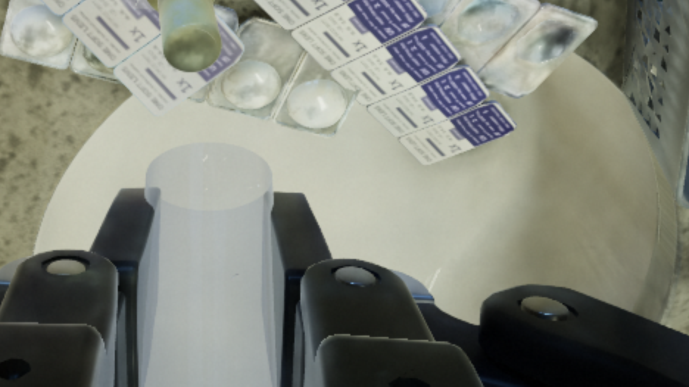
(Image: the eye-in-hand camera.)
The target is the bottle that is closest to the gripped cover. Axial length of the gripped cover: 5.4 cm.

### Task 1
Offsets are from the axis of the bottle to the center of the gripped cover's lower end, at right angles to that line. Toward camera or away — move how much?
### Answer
5.0 mm toward the camera.
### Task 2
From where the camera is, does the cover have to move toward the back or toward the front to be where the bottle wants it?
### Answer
front
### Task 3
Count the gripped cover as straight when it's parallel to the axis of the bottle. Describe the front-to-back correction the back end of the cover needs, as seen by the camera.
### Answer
Leaning toward the camera
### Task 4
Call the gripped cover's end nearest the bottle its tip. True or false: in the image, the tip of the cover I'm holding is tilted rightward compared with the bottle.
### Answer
True
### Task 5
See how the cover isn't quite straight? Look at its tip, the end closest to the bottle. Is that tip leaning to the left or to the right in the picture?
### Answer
Right
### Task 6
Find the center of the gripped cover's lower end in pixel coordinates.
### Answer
(208, 178)
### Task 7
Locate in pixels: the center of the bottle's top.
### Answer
(192, 50)
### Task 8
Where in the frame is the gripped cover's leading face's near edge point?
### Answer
(200, 141)
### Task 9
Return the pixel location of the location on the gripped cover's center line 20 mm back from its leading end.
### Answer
(208, 291)
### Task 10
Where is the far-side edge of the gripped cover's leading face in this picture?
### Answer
(215, 210)
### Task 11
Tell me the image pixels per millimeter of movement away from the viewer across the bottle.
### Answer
4.2
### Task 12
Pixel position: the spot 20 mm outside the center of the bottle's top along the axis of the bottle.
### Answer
(202, 109)
